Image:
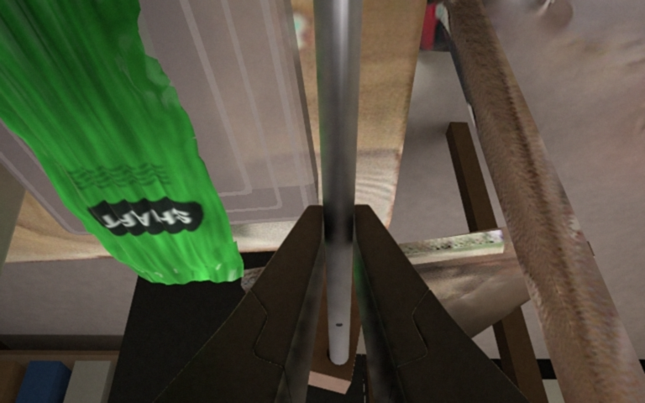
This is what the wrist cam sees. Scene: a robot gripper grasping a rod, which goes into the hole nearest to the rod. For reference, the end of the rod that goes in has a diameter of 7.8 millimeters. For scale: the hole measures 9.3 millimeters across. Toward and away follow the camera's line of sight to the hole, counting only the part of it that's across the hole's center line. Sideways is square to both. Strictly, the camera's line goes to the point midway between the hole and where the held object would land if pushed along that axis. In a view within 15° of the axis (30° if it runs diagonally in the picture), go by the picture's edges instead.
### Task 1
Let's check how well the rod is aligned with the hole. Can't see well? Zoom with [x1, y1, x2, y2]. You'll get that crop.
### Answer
[290, 303, 390, 403]
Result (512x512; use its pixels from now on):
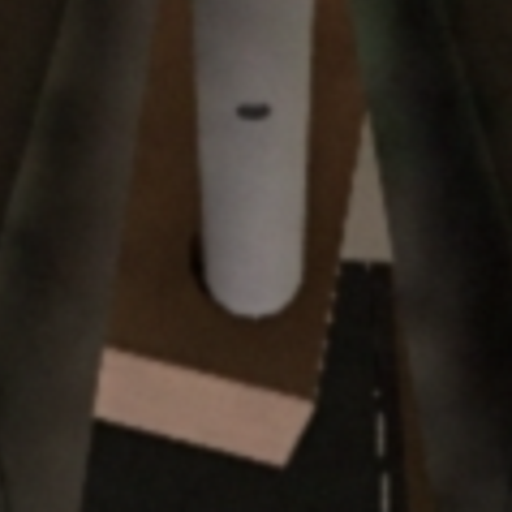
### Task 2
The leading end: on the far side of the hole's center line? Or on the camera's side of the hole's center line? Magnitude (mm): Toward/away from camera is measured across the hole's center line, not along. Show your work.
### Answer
Leading end at (253, 272), hole at (242, 256)
Gap along the axis ≈ 8.4 mm
Pushed straight in, it lands at (239, 307)
Its miss has a component of 47.1 px towards the camera
Scale that way ≈ 11.69 px/mm
Offset = 47.1 / 11.69 = 4.0 mm
Final answer: 4.0 mm to the camera's side
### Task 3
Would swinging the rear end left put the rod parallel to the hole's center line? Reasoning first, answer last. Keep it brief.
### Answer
Leading end at (253, 272)
30 mm back along its center line: (252, 120)
If it were straight, that would be at (312, 125)
The difference has a component of 56.9 px left
At about 14.34 px/mm, that's 56.9 / 14.34 = 4.0 mm
Its rear end leans asin(4.0 / 30) = 8° that way, so its leading end points right
Final answer: No
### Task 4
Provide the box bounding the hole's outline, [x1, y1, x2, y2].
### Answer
[188, 203, 295, 311]
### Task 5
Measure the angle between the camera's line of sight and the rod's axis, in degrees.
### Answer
20
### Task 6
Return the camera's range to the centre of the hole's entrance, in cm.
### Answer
21.5 cm
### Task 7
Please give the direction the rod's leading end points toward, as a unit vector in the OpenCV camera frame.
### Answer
[0.03, 0.61, 0.79]
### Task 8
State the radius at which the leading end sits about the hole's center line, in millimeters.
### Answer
4.2
